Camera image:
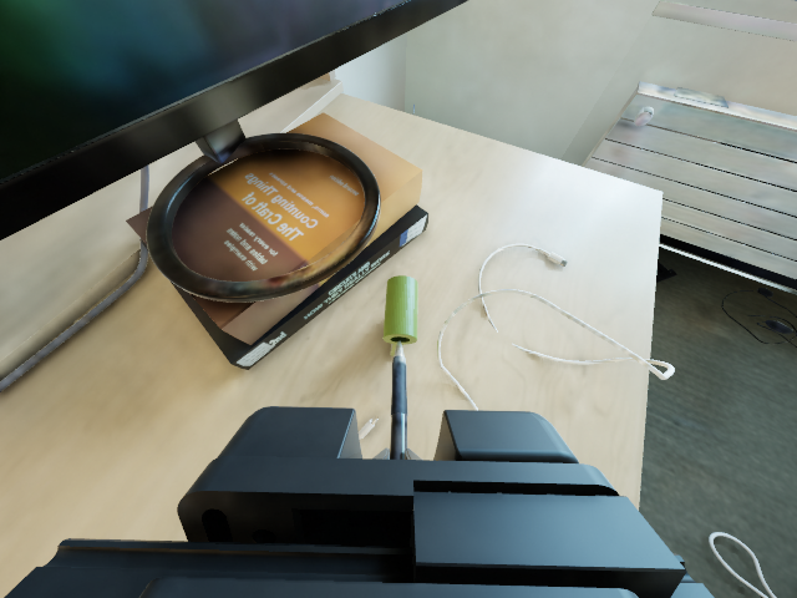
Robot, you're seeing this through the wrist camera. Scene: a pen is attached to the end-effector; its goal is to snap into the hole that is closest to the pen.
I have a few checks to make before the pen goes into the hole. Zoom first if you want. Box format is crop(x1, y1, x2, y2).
crop(330, 280, 460, 410)
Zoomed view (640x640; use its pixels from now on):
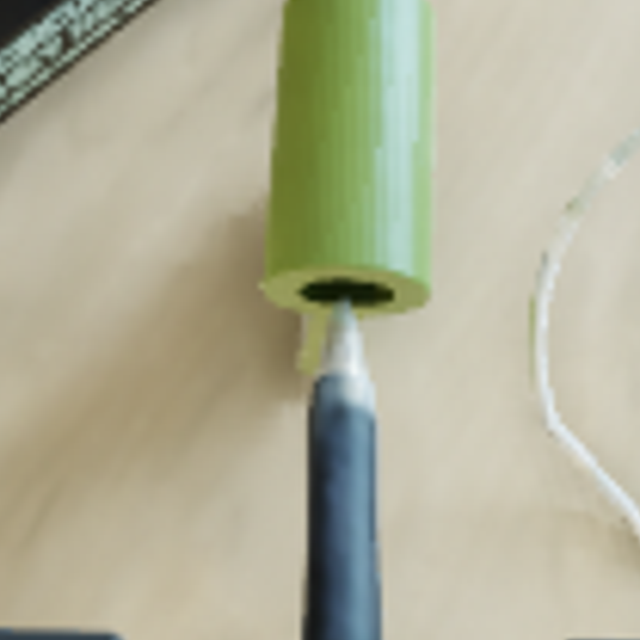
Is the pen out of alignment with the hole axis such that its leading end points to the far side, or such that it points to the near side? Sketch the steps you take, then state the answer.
If it were straight, the pen would be seen about 73° from end-on
It's seen about 53° from end-on
Its back end leans 73 - 53 = 20° to the near side, so its leading end points to the far side
Answer: far side
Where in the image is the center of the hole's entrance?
x=346, y=294
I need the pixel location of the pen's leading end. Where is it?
x=341, y=304
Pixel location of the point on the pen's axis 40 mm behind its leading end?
x=337, y=538
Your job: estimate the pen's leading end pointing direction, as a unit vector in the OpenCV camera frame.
[0.02, -0.68, 0.73]
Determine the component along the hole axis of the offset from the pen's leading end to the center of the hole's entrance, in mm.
1.7 mm
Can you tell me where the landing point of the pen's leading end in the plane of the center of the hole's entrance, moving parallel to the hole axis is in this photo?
x=342, y=294
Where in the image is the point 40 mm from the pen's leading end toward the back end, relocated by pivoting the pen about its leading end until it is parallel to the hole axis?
x=330, y=568
